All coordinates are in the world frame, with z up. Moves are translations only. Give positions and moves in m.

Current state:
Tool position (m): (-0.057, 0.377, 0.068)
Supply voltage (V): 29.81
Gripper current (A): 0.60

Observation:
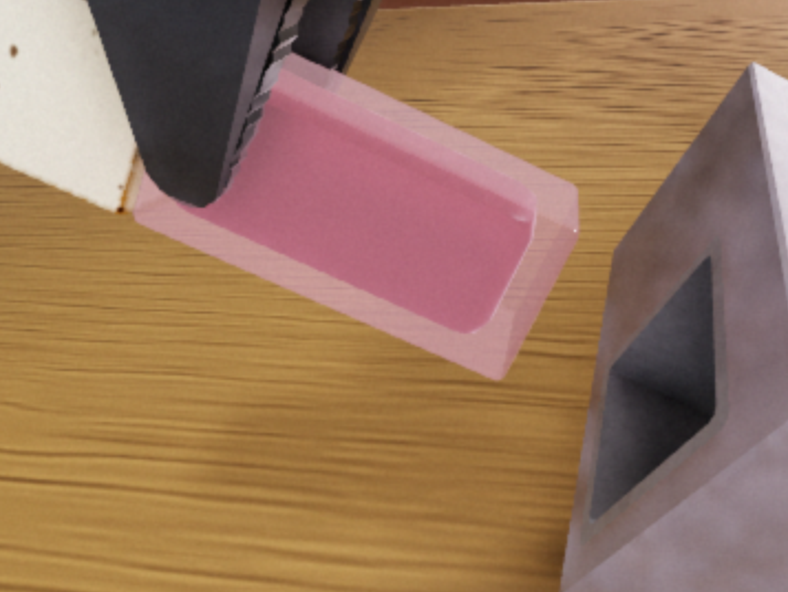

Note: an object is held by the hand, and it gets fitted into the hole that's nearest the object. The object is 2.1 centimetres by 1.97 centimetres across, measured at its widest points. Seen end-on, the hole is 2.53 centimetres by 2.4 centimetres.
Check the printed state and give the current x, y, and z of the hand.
(-0.057, 0.377, 0.068)
